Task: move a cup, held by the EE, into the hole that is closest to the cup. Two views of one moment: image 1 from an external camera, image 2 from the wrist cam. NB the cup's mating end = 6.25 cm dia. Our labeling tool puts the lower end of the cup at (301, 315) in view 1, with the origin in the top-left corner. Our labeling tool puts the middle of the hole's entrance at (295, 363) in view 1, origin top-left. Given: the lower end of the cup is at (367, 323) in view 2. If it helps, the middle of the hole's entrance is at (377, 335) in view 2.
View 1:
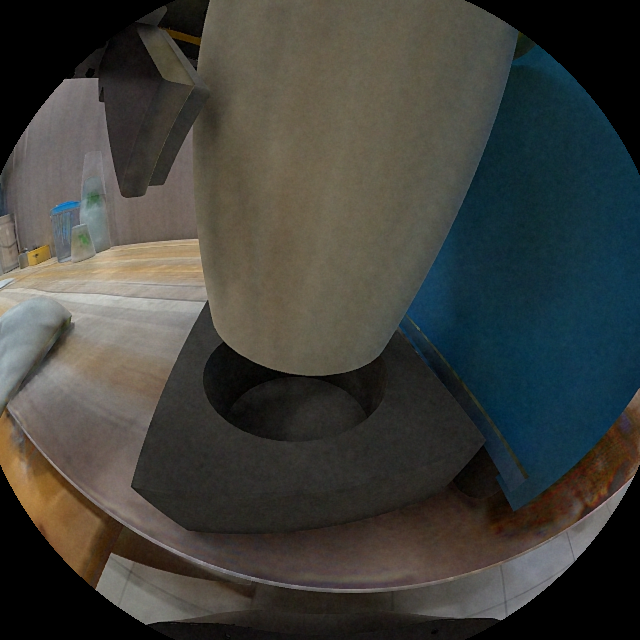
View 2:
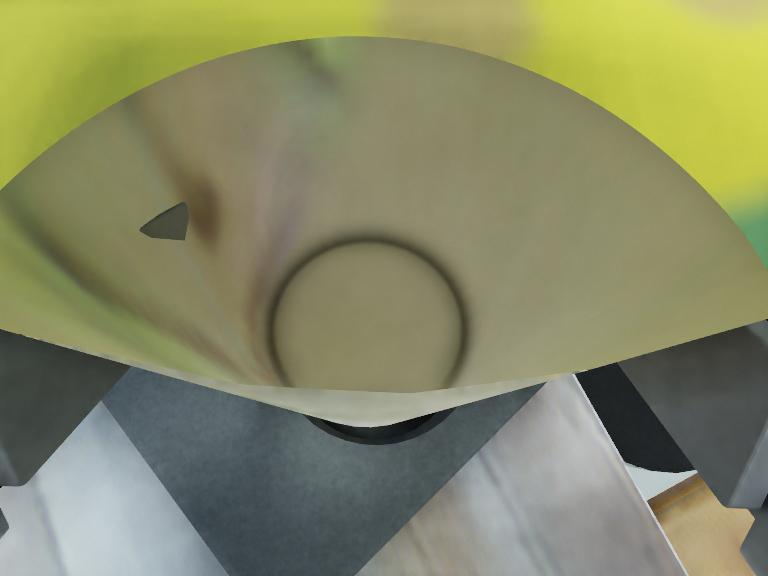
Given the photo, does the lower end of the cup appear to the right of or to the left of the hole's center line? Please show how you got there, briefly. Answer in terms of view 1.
Leading end at (301, 315), hole at (295, 363)
Gap along the axis ≈ 17.2 mm
Pushed straight in, it lands at (300, 359)
Its miss has a component of 5.6 px to the right
Scale that way ≈ 2.9 px/mm
Offset = 5.6 / 2.9 = 1.9 mm
So: right
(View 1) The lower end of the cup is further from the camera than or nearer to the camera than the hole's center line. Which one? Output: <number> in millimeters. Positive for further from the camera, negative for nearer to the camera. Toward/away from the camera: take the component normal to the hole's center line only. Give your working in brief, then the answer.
Leading end at (301, 315), hole at (295, 363)
Gap along the axis ≈ 17.2 mm
Pushed straight in, it lands at (300, 359)
Its miss has a component of 3.6 px further from the camera
Scale that way ≈ 1.76 px/mm
Offset = 3.6 / 1.76 = 2.0 mm
So: 2.0
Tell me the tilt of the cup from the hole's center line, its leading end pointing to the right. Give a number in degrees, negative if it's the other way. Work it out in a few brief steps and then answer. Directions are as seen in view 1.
Leading end at (301, 315)
50 mm back along its center line: (333, 145)
If it were straight, that would be at (307, 146)
The difference has a component of 25.5 px to the right
At about 3.93 px/mm, that's 25.5 / 3.93 = 6.5 mm
Its upper end leans asin(6.5 / 50) = 7° that way, so its leading end points to the left
So: -7
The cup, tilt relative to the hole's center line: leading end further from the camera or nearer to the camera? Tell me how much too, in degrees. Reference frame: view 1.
further, 5°
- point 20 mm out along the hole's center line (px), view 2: (378, 322)
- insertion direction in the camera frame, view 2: [-0.03, 0.27, 0.96]
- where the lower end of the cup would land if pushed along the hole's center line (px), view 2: (367, 334)
